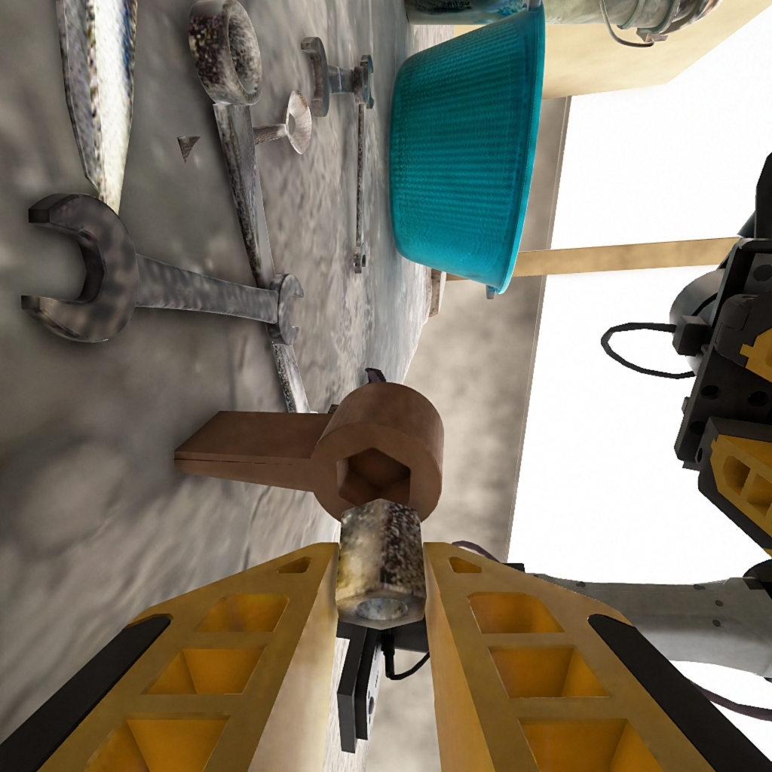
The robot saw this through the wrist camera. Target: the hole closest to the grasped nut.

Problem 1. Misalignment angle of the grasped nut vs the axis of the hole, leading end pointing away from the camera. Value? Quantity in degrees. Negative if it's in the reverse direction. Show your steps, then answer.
Leading end at [380, 524]
10 mm back along its center line: [381, 566]
If it were straight, that would be at [372, 557]
The difference has a component of 7.8 px further from the camera
At about 3.46 px/mm, that's 7.8 / 3.46 = 2.3 mm
Its tail end leans asin(2.3 / 10) = 13° that way, so its leading end points nearer to the camera
Answer: -13
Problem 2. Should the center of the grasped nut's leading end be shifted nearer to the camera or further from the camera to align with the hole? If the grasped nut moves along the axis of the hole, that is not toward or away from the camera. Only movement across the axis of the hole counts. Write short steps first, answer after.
Leading end at [380, 524], hole at [373, 482]
Gap along the axis ≈ 9.3 mm
Pushed straight in, it lands at [386, 497]
Its miss has a component of 11.0 px further from the camera
Scale that way ≈ 3.2 px/mm
Offset = 11.0 / 3.2 = 3.4 mm
Answer: nearer
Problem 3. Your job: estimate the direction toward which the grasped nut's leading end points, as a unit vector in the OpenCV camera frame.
[-0.01, -0.63, 0.77]
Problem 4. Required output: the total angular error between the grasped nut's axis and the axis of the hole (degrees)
18 degrees
